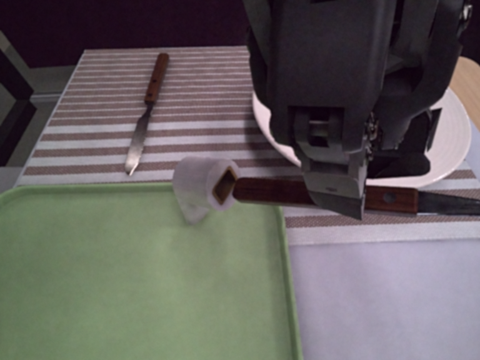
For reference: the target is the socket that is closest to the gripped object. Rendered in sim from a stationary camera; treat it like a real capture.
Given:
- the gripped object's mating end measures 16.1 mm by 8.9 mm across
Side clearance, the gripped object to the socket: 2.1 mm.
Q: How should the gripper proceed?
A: Tilt the gripped object's back end 5° toward the bottom of the picture and 4° toward the viewer, pivoting on its leading end. Twist it 14° clockwise, as seen from its back end. Shift the gripped object 1.5 mm toward the top of the picture and 2.4 mm toward the viewer. Then push it straight in.

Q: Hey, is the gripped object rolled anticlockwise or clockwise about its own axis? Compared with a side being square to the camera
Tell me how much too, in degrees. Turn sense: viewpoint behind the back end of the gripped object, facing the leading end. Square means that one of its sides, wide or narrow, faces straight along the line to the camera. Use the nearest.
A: 23° clockwise

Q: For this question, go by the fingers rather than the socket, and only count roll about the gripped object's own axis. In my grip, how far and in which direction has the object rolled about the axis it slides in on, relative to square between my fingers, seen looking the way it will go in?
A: 19° counterclockwise

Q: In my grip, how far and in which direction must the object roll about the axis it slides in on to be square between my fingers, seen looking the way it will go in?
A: 19° clockwise

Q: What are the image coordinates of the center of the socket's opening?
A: [225, 185]

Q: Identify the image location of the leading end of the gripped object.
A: [236, 189]

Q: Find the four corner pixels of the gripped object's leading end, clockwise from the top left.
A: [235, 177], [241, 183], [236, 201], [229, 196]

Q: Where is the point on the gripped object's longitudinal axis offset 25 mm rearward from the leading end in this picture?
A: [270, 192]

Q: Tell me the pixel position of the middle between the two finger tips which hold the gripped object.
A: [345, 197]

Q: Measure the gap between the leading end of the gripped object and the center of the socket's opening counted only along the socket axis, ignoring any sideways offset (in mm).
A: 7.5

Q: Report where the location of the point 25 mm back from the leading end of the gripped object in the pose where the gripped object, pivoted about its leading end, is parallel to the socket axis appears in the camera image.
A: [268, 195]

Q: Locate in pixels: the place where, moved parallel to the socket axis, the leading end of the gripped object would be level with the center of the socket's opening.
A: [227, 187]
